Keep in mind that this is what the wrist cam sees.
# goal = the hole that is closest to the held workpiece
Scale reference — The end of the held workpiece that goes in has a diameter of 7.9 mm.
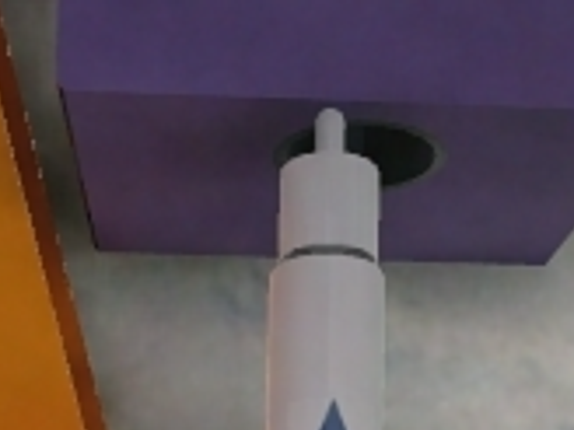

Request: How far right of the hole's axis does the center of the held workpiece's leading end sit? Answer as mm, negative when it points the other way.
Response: -3

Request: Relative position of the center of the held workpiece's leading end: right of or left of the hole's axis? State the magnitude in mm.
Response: left, 3 mm

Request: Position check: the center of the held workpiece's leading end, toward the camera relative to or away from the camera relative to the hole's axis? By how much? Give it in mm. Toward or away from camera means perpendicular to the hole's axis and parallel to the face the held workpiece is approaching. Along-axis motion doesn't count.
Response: toward, 12 mm

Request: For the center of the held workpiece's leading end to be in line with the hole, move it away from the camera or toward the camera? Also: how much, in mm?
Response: away, 12 mm

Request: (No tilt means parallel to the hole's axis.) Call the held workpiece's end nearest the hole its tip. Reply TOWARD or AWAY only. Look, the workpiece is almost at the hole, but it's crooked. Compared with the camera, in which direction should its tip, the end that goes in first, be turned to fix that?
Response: TOWARD
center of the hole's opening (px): x=359, y=159
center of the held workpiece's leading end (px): x=330, y=110
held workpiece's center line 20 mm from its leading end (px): x=326, y=348
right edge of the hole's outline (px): x=436, y=158
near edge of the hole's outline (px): x=360, y=125
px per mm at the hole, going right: 11.1
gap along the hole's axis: 1 mm
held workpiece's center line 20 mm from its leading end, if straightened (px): x=327, y=355
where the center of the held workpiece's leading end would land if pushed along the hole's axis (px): x=330, y=99
